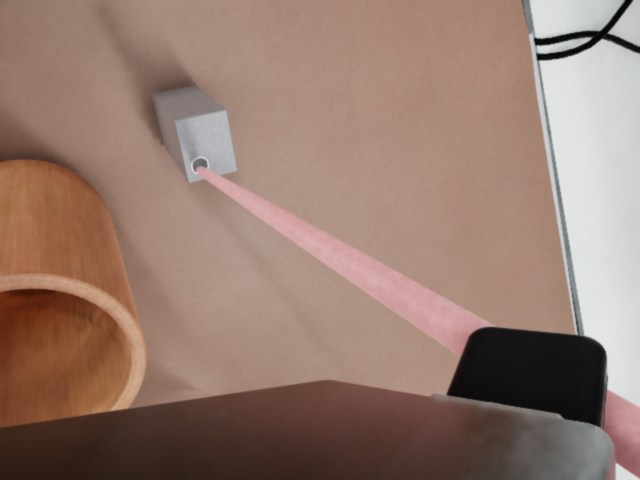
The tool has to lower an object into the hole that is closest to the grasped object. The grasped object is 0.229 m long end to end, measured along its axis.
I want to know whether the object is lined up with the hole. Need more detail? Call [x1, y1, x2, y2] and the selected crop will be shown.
[140, 120, 240, 220]
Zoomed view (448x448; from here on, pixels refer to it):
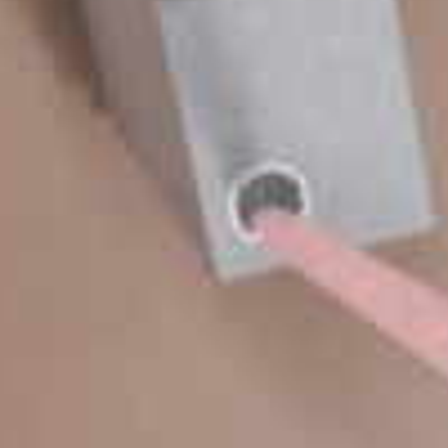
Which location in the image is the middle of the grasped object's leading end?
x=265, y=221
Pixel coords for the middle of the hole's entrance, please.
x=269, y=204
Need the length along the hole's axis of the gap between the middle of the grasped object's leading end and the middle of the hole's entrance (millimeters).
0.9
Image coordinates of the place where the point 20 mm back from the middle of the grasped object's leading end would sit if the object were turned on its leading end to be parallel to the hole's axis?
x=313, y=285
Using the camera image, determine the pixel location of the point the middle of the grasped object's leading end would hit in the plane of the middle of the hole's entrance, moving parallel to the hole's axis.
x=263, y=219
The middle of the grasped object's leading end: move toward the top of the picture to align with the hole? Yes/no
yes
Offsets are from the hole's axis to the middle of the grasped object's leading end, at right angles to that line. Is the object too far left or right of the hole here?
left
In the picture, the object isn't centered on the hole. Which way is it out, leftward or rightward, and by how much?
Leftward, 0.8 mm
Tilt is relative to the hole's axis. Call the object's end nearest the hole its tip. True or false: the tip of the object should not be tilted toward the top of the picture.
False
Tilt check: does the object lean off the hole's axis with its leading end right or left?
left
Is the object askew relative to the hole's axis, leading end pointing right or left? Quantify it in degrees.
5 degrees left
